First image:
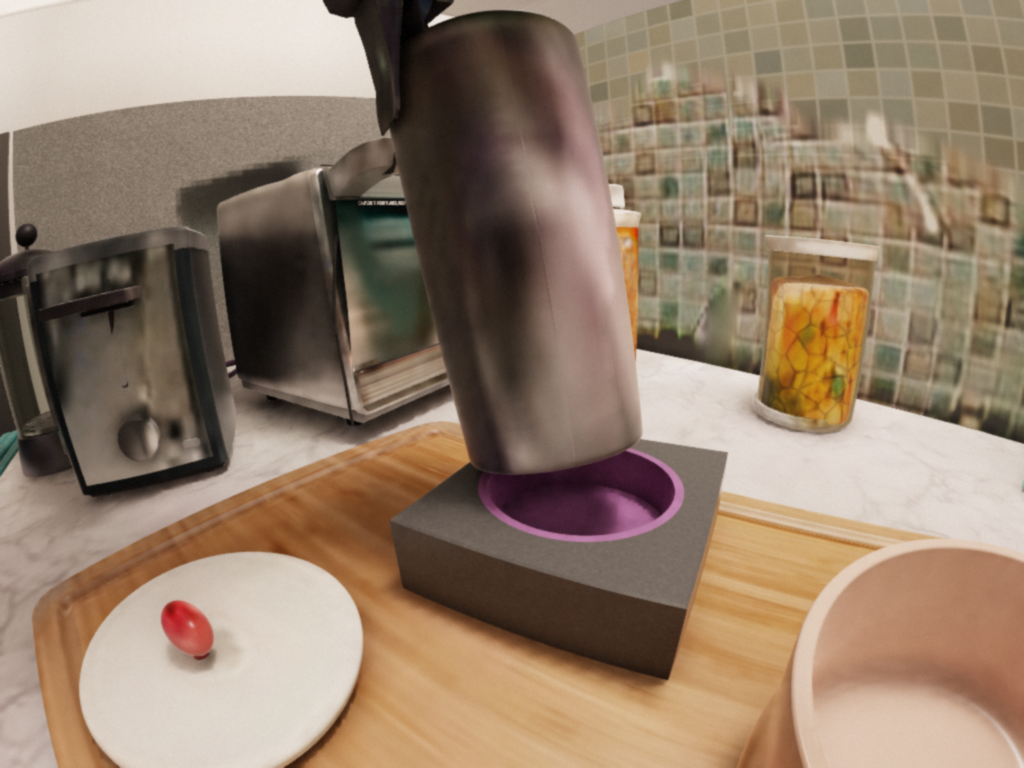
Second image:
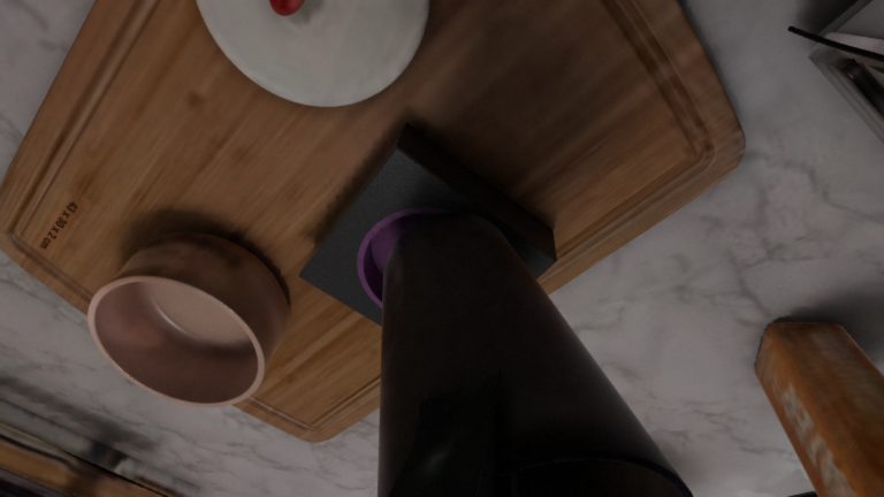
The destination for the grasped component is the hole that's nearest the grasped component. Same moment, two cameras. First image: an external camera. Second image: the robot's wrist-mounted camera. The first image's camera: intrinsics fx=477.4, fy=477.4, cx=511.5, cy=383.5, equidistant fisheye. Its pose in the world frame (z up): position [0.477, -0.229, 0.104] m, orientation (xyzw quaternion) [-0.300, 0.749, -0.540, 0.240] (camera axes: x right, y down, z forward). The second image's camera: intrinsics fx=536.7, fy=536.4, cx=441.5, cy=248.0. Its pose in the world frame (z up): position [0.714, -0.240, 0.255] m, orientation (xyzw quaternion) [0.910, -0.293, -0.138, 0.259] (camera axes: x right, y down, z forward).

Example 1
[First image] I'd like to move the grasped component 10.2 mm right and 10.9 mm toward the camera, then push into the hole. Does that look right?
Not yet. Swing the grasped component's rear end 10 deg right and 12 deg toward the camera, pivoting on its leading end. Then make that move, and push it straight in.
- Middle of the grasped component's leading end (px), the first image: (556, 448)
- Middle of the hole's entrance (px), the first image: (580, 482)
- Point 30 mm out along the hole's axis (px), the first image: (582, 412)
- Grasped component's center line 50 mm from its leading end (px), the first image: (534, 329)
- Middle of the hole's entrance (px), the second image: (426, 269)
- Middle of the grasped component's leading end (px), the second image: (447, 271)
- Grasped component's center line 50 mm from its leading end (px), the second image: (463, 322)
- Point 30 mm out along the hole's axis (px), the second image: (419, 303)
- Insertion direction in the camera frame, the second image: [0.10, -0.55, 0.83]
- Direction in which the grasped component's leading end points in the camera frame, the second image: [-0.14, -0.44, 0.88]
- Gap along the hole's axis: 9.8 mm
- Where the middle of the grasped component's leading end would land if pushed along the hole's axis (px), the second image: (449, 260)
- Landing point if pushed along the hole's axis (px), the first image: (556, 469)

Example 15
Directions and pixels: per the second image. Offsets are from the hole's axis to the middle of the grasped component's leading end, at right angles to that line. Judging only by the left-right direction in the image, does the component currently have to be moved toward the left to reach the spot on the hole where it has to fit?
Yes

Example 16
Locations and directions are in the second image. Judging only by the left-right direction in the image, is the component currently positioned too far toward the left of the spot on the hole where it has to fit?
No

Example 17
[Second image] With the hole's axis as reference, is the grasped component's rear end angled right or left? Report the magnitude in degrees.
Right, 12 deg
